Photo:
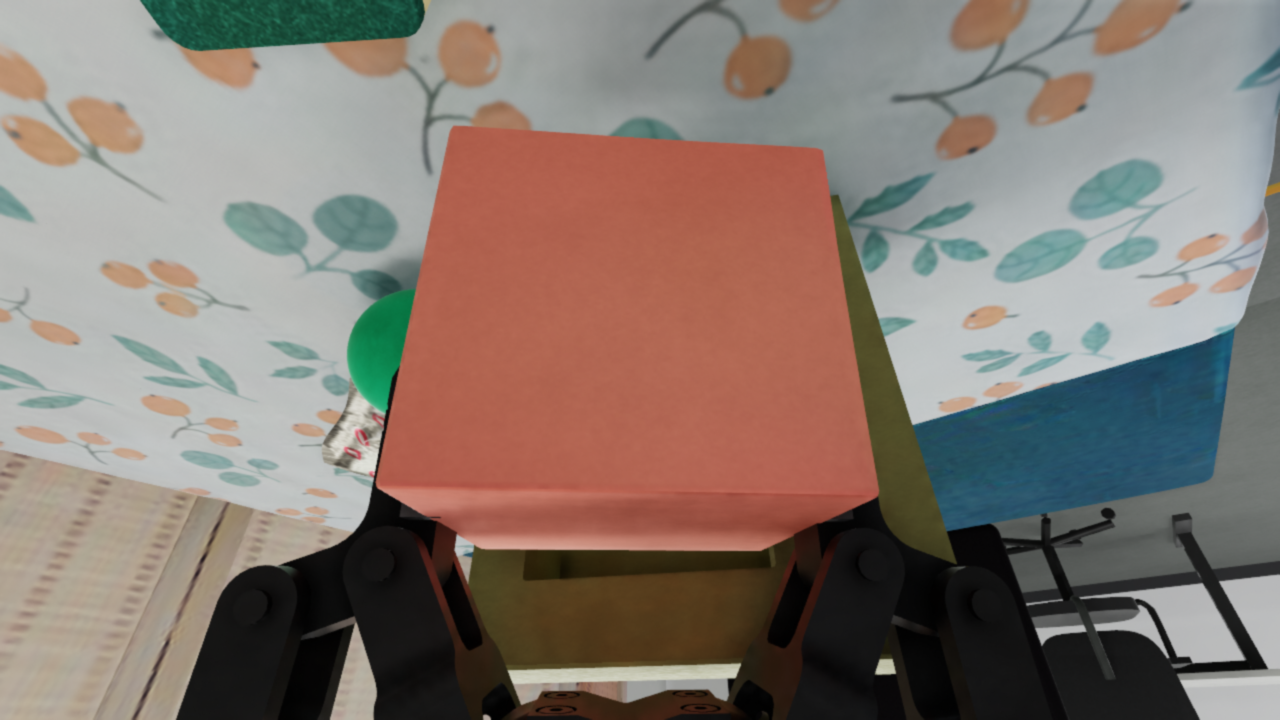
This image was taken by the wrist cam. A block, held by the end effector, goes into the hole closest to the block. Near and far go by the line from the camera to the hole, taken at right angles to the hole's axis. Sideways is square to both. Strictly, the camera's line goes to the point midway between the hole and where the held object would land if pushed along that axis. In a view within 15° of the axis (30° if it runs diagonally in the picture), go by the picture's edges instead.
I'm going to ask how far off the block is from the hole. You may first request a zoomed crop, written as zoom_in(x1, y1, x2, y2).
zoom_in(270, 110, 800, 640)
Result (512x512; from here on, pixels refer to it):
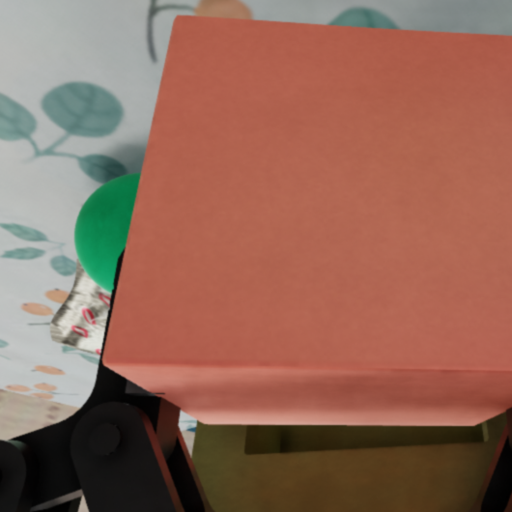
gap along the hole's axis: 26.8 mm
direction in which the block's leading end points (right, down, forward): [-0.08, 0.43, 0.90]
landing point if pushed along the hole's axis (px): [359, 338]
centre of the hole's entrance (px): [360, 339]
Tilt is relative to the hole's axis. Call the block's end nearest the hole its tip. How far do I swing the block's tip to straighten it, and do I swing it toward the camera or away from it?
13.9°, toward the camera
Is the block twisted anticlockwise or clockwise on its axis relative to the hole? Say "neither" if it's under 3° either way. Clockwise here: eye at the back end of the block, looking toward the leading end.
neither
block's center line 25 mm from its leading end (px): [348, 267]
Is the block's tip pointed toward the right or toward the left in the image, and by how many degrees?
Toward the left, 10.5°
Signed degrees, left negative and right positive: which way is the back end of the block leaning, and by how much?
+10.5°
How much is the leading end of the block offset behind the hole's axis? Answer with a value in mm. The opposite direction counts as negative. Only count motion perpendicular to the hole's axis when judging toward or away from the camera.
0.2
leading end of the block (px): [342, 301]
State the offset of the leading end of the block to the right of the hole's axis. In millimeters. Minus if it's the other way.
-0.3
